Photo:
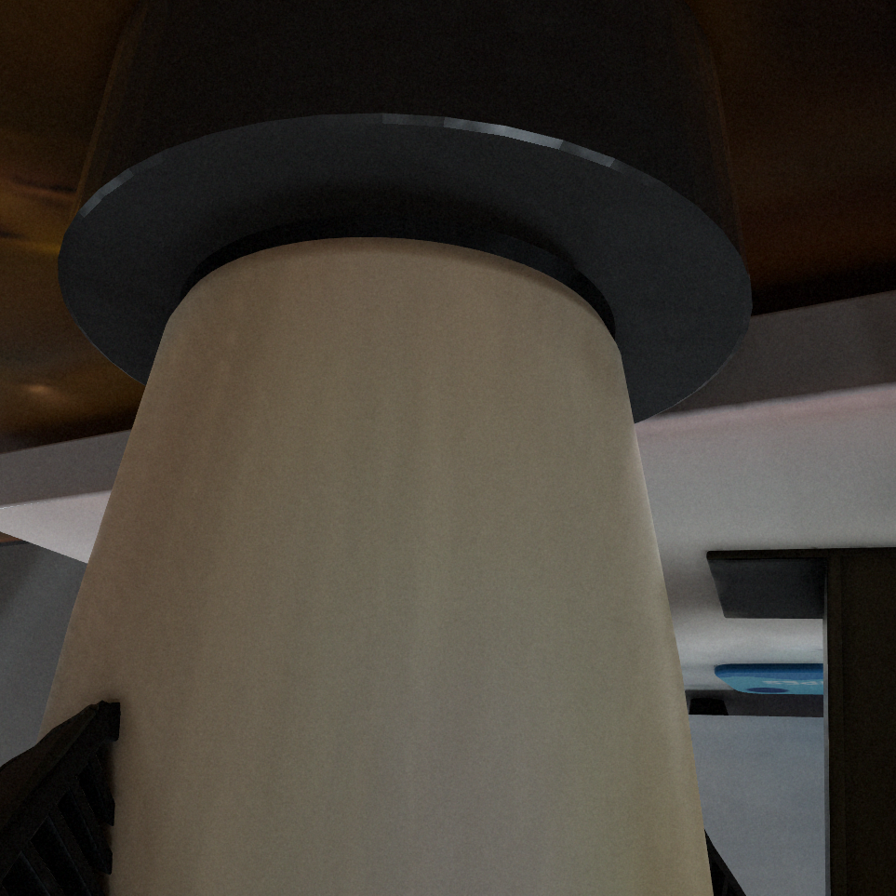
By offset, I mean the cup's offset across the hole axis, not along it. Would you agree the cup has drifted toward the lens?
Yes
